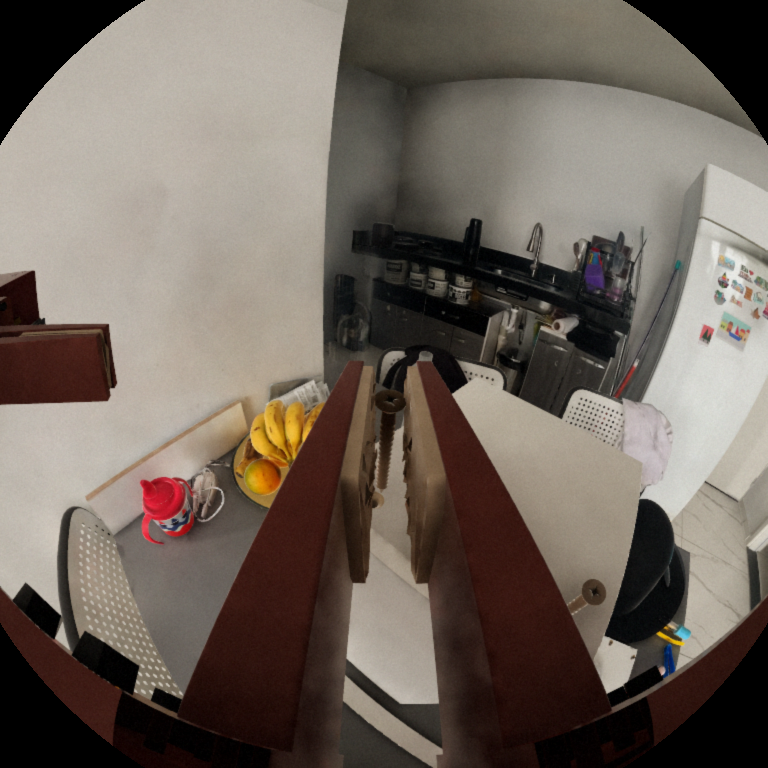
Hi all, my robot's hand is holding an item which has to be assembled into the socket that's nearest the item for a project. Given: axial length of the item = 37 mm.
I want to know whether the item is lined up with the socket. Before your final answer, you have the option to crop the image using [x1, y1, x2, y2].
[290, 390, 460, 560]
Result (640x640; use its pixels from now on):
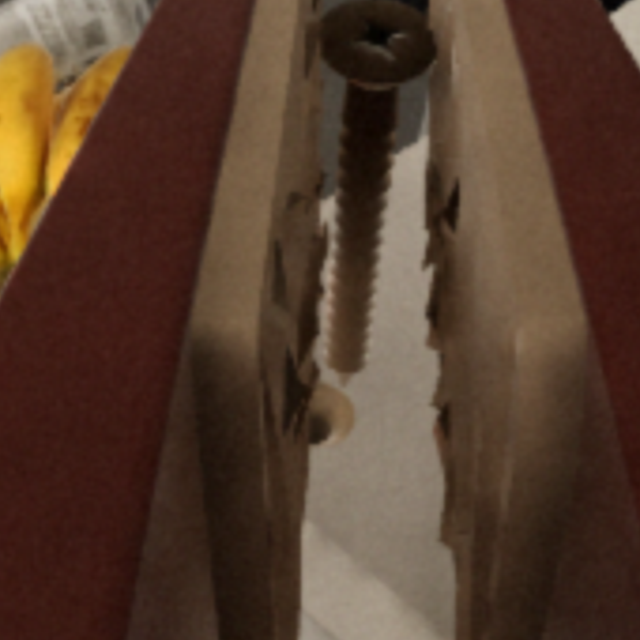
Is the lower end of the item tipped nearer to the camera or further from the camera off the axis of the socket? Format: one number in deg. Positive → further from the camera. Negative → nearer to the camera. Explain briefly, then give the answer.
Lower end at [342, 389]
30 mm back along its center line: [369, 118]
If it were straight, that would be at [377, 91]
The difference has a component of 26.2 px nearer to the camera
At about 9.82 px/mm, that's 26.2 / 9.82 = 2.7 mm
Its back end leans asin(2.7 / 30) = 5° that way, so its lower end points further from the camera
Answer: 5
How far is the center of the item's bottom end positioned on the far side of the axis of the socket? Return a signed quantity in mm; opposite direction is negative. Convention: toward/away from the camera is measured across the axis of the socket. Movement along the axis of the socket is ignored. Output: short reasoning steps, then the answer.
Lower end at [342, 389], socket at [312, 414]
Gap along the axis ≈ 9.9 mm
Pushed straight in, it lands at [333, 459]
Its miss has a component of 42.4 px nearer to the camera
Scale that way ≈ 9.1 px/mm
Offset = 42.4 / 9.1 = 4.7 mm
Answer: -4.7
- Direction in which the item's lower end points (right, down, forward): [-0.06, 0.80, 0.60]
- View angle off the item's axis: 33°
